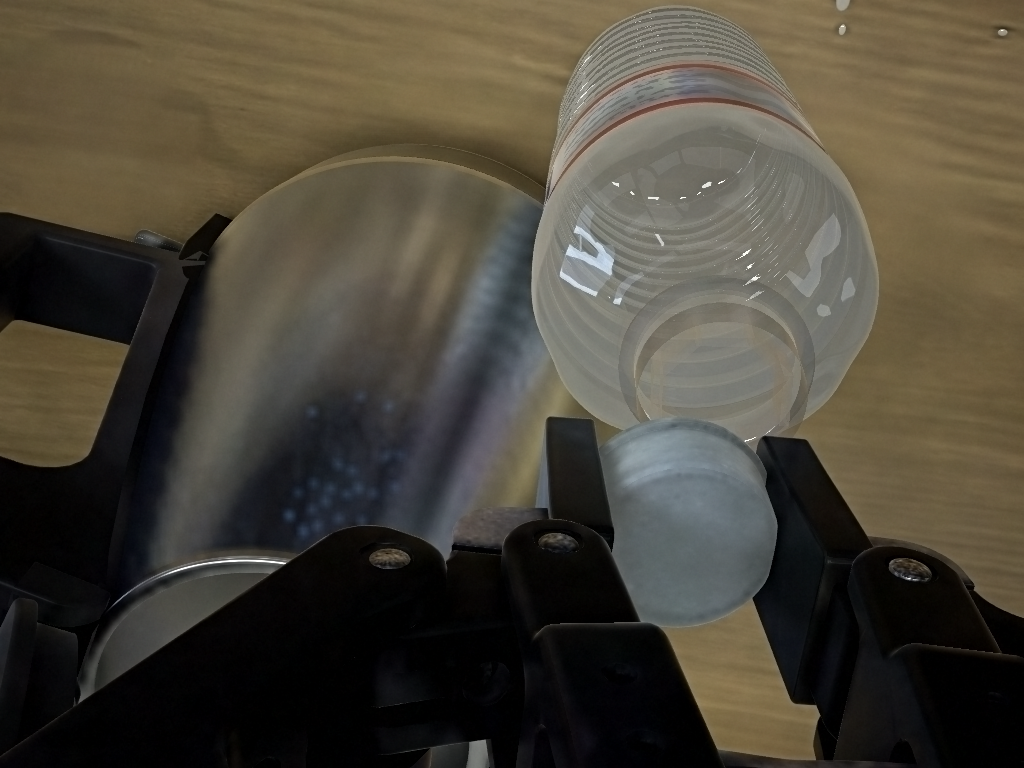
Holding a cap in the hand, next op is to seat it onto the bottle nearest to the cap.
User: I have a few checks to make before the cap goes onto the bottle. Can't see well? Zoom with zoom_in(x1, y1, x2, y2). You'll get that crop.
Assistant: zoom_in(460, 260, 880, 680)
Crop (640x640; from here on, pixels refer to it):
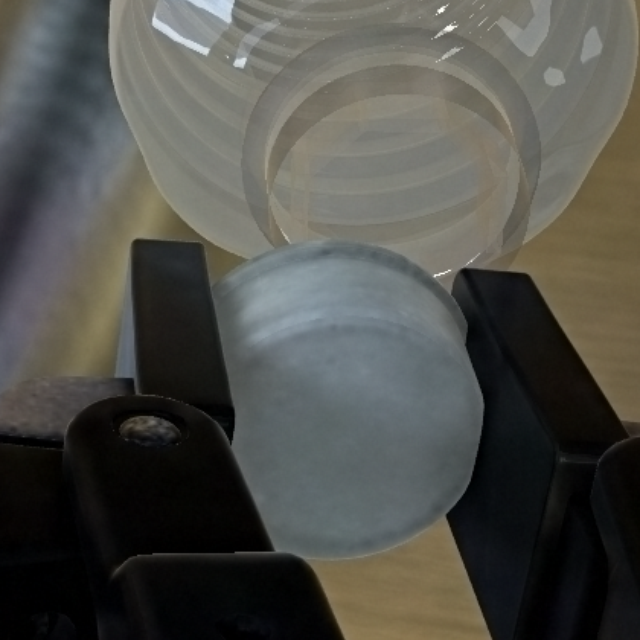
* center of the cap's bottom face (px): x=321, y=374
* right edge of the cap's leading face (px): x=473, y=350
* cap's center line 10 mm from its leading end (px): x=336, y=431
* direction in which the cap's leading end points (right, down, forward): [-0.01, -0.42, 0.91]
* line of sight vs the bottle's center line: 27°
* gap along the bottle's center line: 11.1 mm
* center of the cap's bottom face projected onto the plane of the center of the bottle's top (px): x=316, y=315
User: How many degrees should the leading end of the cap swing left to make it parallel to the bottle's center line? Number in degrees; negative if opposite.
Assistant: -5
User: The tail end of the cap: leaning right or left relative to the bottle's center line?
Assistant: right
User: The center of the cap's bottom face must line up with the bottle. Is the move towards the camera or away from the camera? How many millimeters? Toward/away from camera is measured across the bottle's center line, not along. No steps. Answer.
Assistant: towards, 10.3 mm
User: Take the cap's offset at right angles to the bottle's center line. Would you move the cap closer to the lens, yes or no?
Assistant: Yes
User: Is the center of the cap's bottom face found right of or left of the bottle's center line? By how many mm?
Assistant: left, 9.2 mm
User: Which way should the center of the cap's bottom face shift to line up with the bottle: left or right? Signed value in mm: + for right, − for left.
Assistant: 9.2
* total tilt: 5°
